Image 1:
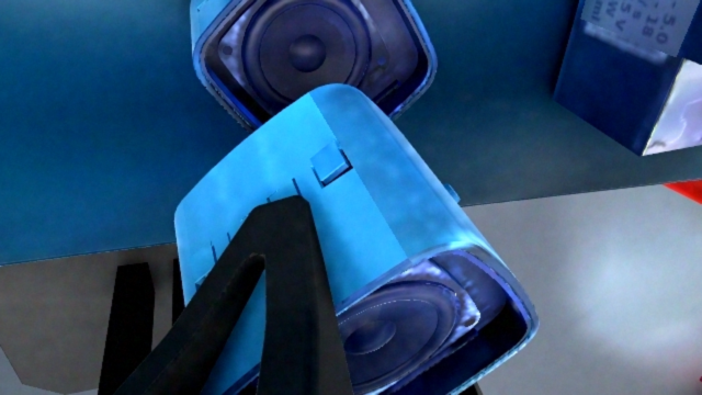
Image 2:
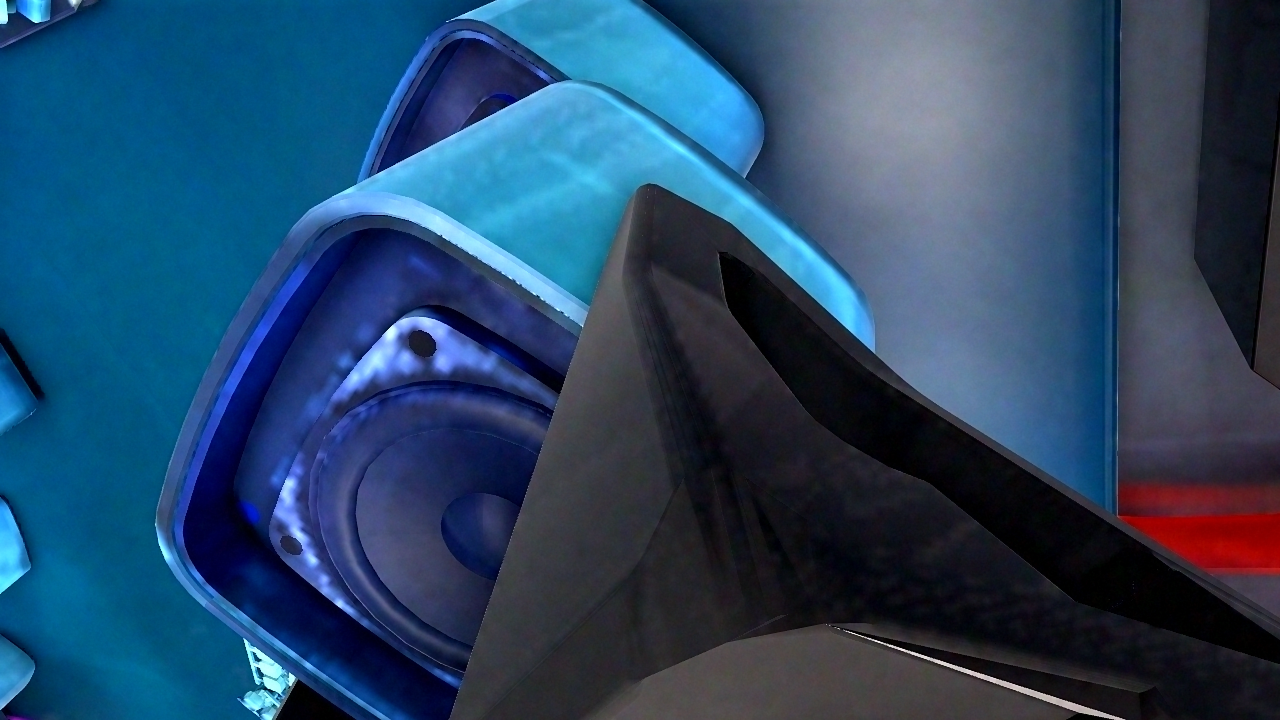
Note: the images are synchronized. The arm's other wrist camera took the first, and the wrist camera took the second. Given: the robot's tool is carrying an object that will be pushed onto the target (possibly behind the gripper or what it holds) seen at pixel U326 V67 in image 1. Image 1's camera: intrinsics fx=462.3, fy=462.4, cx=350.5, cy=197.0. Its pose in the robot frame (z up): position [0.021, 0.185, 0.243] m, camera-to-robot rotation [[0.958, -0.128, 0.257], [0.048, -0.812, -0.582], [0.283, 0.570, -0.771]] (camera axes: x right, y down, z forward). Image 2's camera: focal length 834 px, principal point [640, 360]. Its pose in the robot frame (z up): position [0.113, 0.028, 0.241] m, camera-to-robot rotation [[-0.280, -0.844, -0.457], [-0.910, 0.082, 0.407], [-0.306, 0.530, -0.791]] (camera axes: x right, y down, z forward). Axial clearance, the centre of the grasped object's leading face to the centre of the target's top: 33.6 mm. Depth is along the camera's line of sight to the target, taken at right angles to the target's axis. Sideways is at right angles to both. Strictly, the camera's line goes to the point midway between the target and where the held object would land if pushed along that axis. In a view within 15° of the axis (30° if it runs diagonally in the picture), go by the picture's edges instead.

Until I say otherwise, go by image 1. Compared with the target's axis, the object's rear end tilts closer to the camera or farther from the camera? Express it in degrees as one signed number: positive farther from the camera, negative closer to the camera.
+7
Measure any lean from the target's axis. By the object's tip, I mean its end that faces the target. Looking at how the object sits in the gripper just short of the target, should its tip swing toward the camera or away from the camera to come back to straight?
Its tip should swing 7° away from the camera.
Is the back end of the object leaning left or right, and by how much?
Right, 2°
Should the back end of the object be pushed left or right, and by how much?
Left, 2°
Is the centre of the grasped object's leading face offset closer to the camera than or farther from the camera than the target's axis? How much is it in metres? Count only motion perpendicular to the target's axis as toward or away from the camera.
Farther, 0.0266 m
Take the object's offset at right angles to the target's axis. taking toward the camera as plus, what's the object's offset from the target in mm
-26.6 mm
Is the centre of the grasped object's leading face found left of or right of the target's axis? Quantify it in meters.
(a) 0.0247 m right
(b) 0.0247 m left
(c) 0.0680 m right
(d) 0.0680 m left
b
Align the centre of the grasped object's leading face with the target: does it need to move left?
No
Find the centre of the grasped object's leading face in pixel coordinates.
[315, 203]
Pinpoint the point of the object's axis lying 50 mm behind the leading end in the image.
[371, 325]
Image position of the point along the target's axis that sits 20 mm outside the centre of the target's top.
[341, 88]
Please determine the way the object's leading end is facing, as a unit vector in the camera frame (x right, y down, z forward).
[-0.35, -0.63, 0.69]
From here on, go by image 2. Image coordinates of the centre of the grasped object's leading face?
[618, 334]
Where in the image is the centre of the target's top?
[513, 228]
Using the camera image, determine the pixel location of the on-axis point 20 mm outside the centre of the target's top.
[471, 267]
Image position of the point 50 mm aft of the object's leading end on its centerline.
[518, 499]
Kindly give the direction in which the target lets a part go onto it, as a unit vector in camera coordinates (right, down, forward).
[0.31, -0.53, 0.79]
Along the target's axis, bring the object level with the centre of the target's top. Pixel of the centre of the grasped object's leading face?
[669, 254]
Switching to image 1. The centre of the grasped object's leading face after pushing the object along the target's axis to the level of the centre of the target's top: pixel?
[296, 153]
